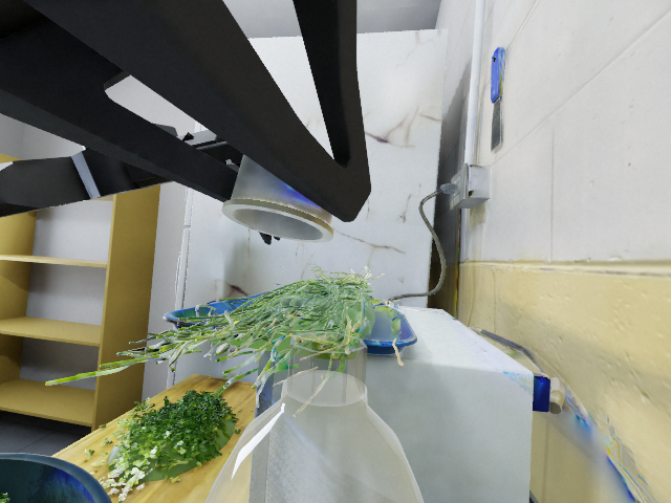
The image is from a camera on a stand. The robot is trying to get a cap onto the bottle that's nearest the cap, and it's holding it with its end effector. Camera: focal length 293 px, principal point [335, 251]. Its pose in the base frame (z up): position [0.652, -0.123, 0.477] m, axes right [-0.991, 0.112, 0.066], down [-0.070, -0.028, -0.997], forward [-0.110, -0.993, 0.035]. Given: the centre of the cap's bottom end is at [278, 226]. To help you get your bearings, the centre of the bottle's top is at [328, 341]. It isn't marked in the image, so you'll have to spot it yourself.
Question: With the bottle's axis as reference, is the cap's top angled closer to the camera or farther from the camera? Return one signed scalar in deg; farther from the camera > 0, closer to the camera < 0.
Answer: 8

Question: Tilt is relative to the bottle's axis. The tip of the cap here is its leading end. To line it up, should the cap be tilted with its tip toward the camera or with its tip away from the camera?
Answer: Tilt it 8° with its tip away from the camera.

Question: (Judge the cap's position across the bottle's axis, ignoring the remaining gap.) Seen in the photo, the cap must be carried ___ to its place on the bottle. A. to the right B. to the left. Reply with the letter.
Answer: A

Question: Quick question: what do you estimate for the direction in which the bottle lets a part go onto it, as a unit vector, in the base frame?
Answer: [0.00, 0.00, -1.00]

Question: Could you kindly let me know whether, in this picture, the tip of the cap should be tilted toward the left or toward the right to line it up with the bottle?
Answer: The tip should be tilted toward the right.

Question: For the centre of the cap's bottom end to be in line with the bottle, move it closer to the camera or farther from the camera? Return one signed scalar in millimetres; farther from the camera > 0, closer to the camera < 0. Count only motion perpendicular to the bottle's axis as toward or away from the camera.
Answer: 7.7

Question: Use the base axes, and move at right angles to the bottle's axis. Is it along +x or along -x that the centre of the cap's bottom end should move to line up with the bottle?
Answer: -x

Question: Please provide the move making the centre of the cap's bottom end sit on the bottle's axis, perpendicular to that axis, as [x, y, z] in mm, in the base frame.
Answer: [-17.7, -7.5, 0.0]
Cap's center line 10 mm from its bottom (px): [286, 195]
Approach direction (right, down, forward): [-0.07, 1.00, -0.04]
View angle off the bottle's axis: 75 degrees
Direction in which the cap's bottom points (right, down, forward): [-0.20, 0.96, -0.19]
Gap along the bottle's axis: 35.1 mm
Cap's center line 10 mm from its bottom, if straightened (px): [281, 192]
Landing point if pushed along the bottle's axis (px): [269, 346]
